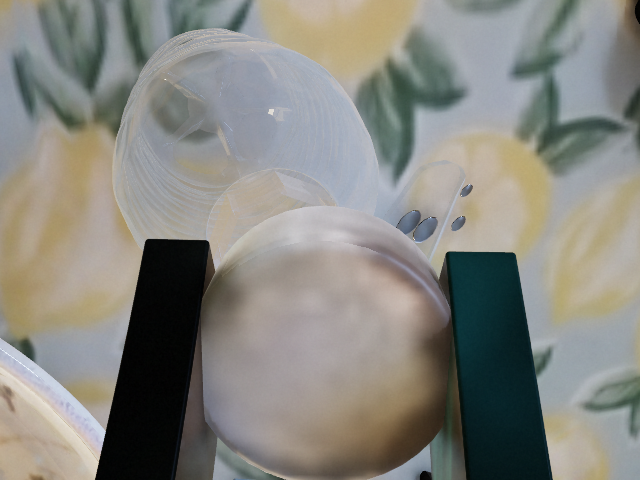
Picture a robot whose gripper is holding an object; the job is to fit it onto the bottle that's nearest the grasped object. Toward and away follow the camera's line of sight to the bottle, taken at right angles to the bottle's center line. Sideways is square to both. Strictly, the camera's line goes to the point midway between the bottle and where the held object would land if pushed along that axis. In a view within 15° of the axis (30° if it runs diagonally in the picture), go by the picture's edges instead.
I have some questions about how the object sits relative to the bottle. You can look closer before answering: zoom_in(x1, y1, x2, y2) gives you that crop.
zoom_in(90, 90, 470, 470)
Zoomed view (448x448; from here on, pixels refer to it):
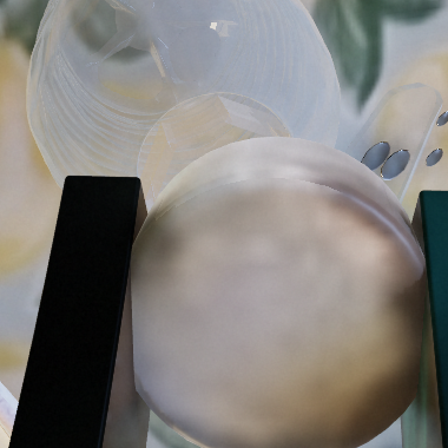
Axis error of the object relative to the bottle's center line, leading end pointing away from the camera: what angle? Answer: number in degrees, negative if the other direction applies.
7
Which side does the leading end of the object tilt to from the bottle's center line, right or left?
Right
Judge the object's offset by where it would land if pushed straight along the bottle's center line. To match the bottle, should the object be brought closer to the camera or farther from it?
Farther
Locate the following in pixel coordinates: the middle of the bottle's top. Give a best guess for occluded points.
(230, 195)
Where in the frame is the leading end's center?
(278, 268)
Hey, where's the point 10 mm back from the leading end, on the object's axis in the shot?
(277, 312)
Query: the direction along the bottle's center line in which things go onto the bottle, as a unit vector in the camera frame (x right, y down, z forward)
[-0.20, -0.31, 0.93]
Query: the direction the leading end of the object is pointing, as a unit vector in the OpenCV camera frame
[0.02, -0.30, 0.95]
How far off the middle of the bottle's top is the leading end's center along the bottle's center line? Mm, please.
30.8 mm
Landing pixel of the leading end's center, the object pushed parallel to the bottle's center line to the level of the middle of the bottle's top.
(230, 173)
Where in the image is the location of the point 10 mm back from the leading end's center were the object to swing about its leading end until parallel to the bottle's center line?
(301, 314)
